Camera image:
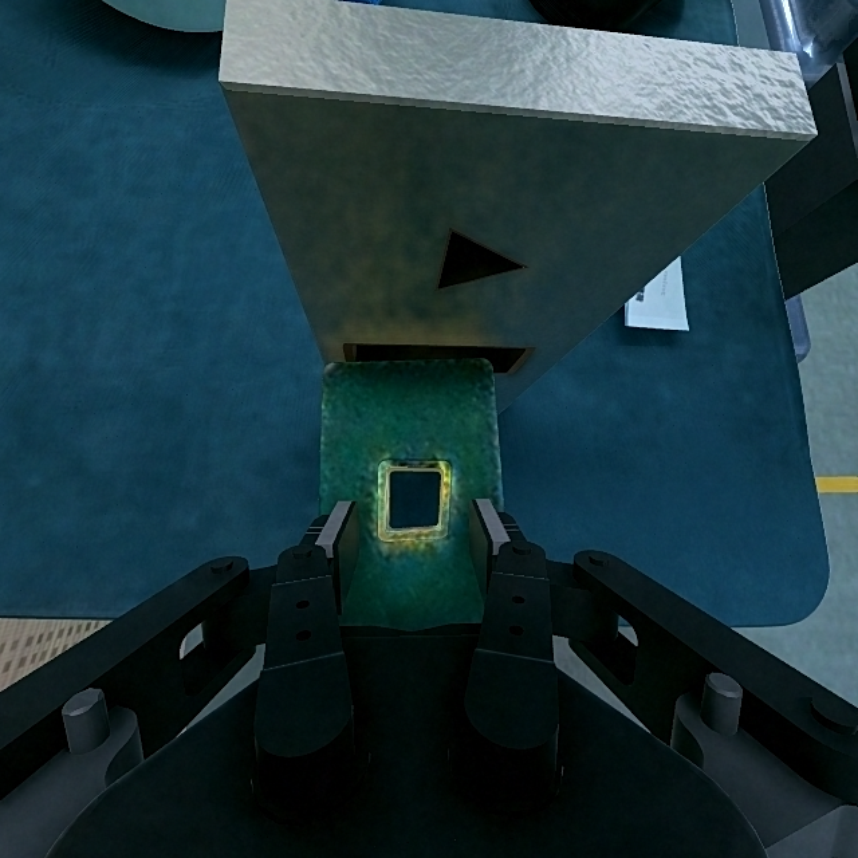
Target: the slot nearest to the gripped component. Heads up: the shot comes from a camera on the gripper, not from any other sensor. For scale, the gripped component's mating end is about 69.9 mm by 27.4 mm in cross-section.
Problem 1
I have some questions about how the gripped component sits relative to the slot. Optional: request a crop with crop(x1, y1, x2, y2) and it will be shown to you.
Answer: crop(190, 230, 620, 660)
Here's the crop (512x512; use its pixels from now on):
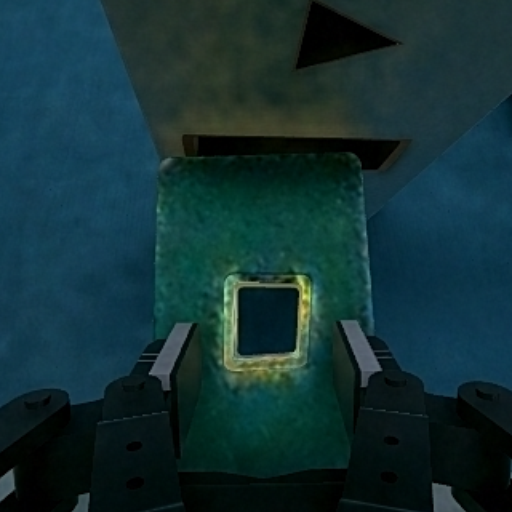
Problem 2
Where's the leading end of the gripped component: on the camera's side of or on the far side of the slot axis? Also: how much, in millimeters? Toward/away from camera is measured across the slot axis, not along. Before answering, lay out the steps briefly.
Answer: Leading end at x=261, y=164, slot at x=294, y=155
Gap along the axis ≈ 4.2 mm
Pushed straight in, it lands at x=261, y=153
Its miss has a component of 2.2 px towards the camera
Scale that way ≈ 1.01 px/mm
Offset = 2.2 / 1.01 = 2.2 mm
=> camera's side, 2.2 mm
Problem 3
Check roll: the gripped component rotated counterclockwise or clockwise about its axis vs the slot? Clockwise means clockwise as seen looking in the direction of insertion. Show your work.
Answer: Across its leading end, its midline runs from x=170, y=166 to x=351, y=162
Matched to the slot, that would run from x=169, y=164 to x=349, y=165
So it's rolled about 5° counterclockwise
=> counterclockwise
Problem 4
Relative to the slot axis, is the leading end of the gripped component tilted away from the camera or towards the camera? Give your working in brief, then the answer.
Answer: If it were straight, the gripped component would be seen about 70° from end-on
It's seen about 73° from end-on
Its back end leans 73 - 70 = 3° away from the camera, so its leading end points towards the camera
=> towards
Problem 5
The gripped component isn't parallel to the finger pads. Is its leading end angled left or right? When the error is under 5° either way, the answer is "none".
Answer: none
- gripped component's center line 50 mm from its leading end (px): x=264, y=302
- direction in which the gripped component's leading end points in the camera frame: [-0.03, -0.99, 0.16]
